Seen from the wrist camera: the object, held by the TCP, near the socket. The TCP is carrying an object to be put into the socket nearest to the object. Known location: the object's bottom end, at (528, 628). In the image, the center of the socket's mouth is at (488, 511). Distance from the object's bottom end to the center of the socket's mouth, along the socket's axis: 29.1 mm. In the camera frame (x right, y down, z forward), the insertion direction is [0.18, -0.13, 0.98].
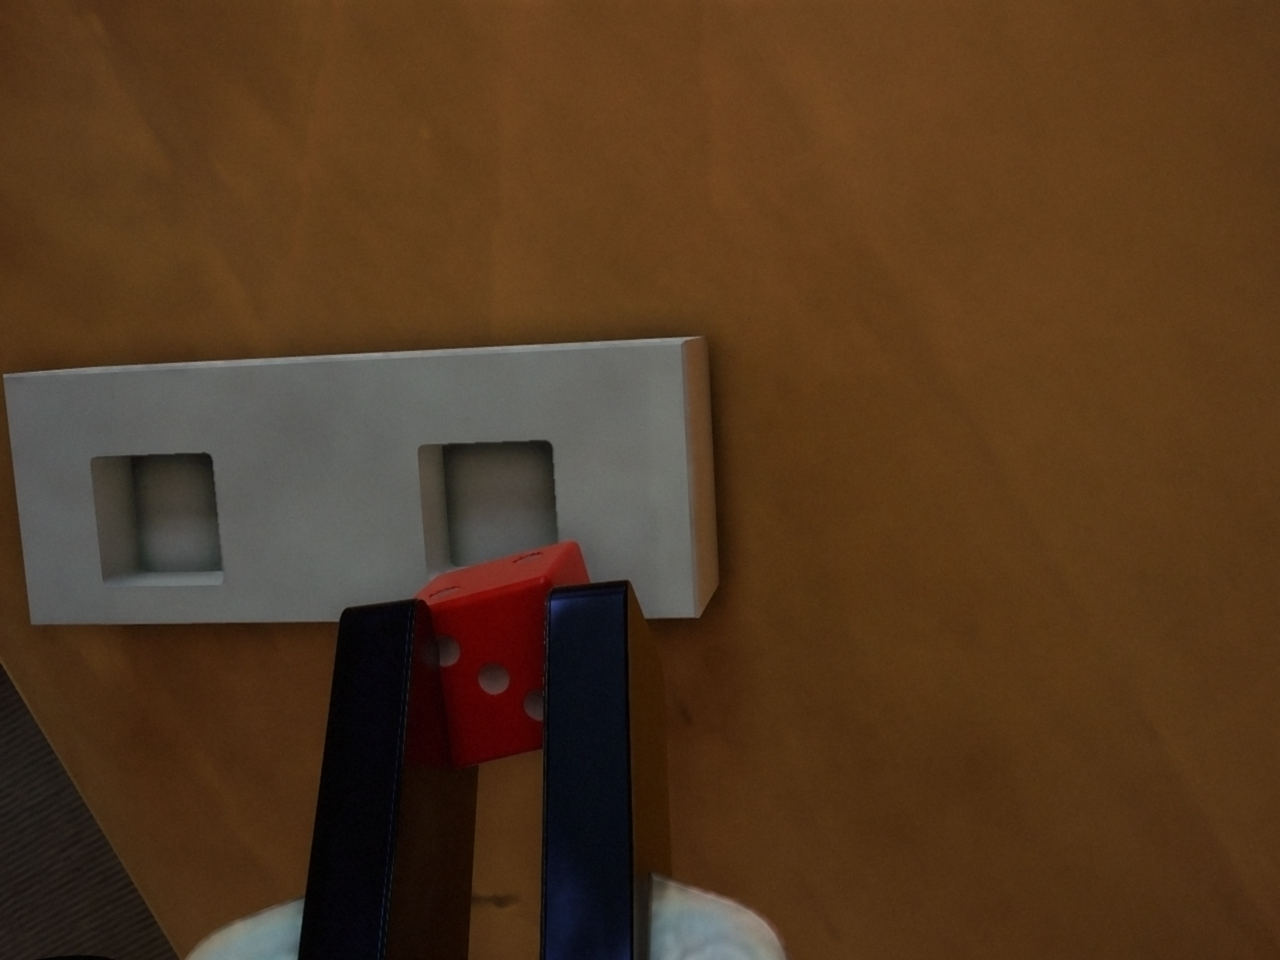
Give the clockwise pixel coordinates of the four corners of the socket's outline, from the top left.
(416, 444), (552, 439), (560, 579), (427, 581)
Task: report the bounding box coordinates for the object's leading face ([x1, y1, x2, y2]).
[433, 536, 622, 716]
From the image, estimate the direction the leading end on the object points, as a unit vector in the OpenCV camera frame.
[0.13, -0.18, 0.98]
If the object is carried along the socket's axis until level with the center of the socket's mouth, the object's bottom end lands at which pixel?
(590, 571)
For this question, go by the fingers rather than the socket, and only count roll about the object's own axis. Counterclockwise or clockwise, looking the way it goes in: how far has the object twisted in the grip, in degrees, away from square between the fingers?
counterclockwise, 9 degrees
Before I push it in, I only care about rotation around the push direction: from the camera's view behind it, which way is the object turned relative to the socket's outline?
Counterclockwise
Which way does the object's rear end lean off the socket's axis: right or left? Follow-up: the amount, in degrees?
right, 3 degrees
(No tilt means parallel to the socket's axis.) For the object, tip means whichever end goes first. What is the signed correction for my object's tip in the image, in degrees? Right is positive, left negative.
3°
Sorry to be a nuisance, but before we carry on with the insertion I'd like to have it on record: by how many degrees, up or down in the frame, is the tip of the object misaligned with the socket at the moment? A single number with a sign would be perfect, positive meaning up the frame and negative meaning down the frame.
+3°
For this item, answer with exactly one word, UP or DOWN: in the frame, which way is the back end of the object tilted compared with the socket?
DOWN
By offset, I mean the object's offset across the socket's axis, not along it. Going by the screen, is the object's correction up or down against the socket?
The correction is up on the screen.
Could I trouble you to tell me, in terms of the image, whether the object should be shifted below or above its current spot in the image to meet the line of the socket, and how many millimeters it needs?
Above, 7.0 mm
